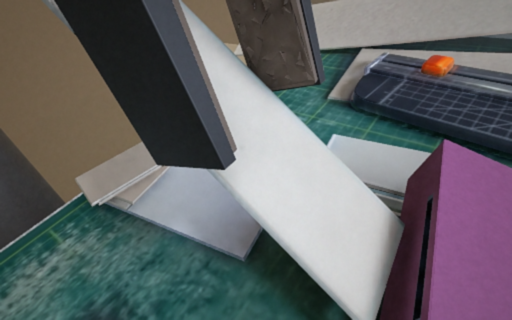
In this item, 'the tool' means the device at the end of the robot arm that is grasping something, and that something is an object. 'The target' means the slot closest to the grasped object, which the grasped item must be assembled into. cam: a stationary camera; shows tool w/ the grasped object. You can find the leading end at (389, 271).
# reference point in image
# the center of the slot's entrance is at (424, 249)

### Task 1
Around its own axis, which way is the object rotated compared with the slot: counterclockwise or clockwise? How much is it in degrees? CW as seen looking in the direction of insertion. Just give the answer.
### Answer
3 degrees counterclockwise
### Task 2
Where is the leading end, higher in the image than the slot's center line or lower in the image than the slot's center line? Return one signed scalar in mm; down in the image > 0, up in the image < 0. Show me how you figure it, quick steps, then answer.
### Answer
Leading end at (389, 271), slot at (424, 249)
Gap along the axis ≈ 4.9 mm
Pushed straight in, it lands at (404, 280)
Its miss has a component of 36.2 px down in the image
Scale that way ≈ 3.32 px/mm
Offset = 36.2 / 3.32 = 10.9 mm
Answer: 10.9
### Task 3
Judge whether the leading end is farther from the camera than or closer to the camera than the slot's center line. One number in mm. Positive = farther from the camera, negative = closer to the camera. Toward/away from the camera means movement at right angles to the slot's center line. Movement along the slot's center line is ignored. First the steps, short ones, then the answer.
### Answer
Leading end at (389, 271), slot at (424, 249)
Gap along the axis ≈ 4.9 mm
Pushed straight in, it lands at (404, 280)
Its miss has a component of 4.2 px farther from the camera
Scale that way ≈ 1.45 px/mm
Offset = 4.2 / 1.45 = 2.9 mm
Answer: 2.9
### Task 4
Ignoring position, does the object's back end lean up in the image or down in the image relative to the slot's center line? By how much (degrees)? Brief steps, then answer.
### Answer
Leading end at (389, 271)
50 mm back along its center line: (275, 156)
If it were straight, that would be at (249, 194)
The difference has a component of 44.4 px up in the image
At about 3.05 px/mm, that's 44.4 / 3.05 = 14.6 mm
Its back end leans asin(14.6 / 50) = 17° that way, so its leading end points down in the image
Answer: 17 degrees up
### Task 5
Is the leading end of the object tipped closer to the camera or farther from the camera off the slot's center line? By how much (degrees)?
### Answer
12 degrees farther
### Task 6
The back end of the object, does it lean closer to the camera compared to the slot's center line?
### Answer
yes
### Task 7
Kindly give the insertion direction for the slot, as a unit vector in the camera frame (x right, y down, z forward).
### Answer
[0.87, 0.45, -0.20]
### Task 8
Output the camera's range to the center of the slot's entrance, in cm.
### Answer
10.3 cm
